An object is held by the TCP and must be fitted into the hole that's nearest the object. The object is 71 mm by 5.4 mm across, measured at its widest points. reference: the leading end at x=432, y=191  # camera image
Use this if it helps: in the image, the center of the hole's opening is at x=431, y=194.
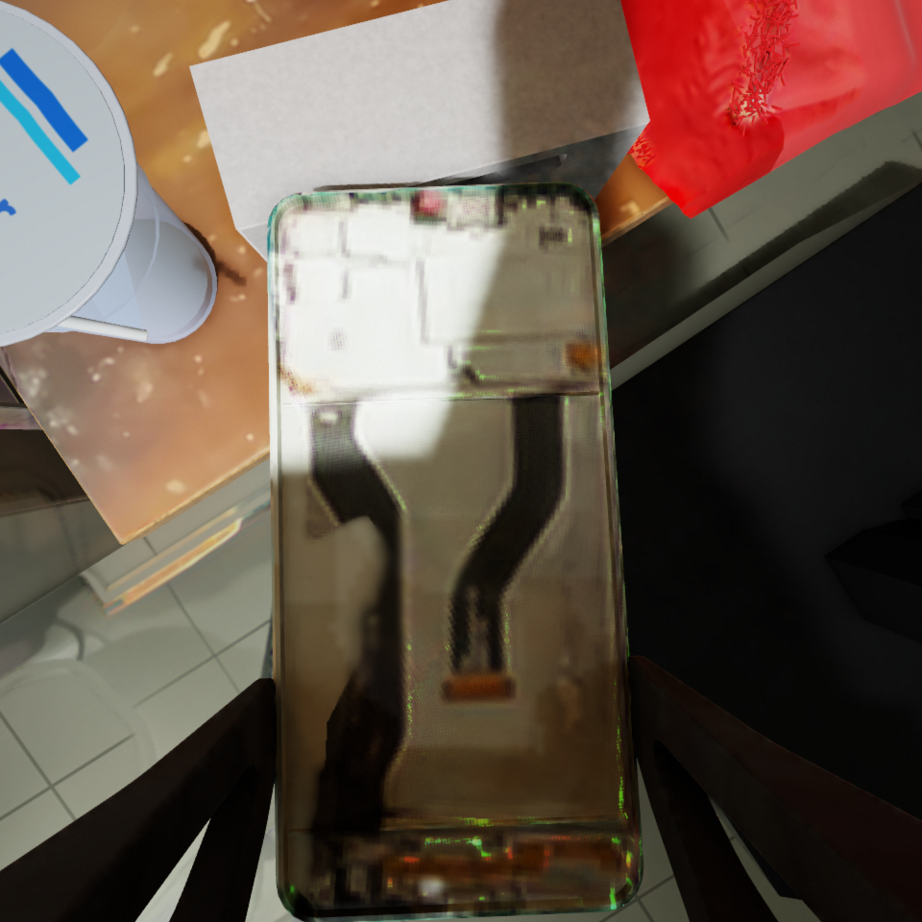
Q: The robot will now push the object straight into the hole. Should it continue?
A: Not yet. Swing the object's tail end 12° to the right and 9° away from the viewer, pivoting on its leading end. Move the object 22.1 mm away from the viewer. Then guide it straight in.
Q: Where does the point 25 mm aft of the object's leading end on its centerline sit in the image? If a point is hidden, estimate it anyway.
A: x=436, y=303
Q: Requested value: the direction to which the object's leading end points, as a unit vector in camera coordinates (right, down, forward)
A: [-0.04, -1.00, 0.08]
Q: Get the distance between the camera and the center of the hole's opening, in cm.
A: 15.1 cm
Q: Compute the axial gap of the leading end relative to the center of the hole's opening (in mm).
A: 9.0
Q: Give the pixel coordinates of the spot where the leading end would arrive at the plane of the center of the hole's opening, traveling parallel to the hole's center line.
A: x=421, y=150
